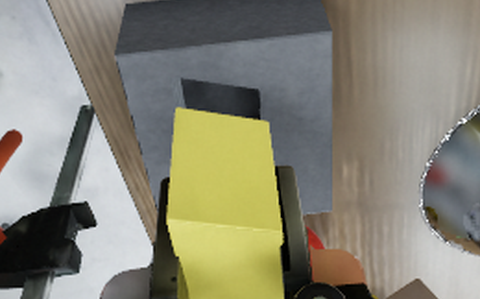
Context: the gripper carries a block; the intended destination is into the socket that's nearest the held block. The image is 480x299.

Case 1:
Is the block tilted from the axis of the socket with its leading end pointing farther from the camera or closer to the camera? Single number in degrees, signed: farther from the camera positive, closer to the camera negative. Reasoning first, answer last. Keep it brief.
If it were straight, the block would be seen about 46° from end-on
It's seen about 46° from end-on
Its back end leans 46 - 46 = 0°
So: 0
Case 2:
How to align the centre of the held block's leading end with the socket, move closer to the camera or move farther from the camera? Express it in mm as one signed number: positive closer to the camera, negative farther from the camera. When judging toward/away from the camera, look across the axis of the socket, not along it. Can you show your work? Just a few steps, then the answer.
Leading end at (229, 160), socket at (221, 128)
Gap along the axis ≈ 23.5 mm
Pushed straight in, it lands at (226, 110)
Its miss has a component of 17.2 px closer to the camera
Scale that way ≈ 2.13 px/mm
Offset = 17.2 / 2.13 = 8.1 mm
So: -8.1
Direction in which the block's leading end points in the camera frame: [-0.06, -0.55, 0.83]
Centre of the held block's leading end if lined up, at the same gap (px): (224, 178)
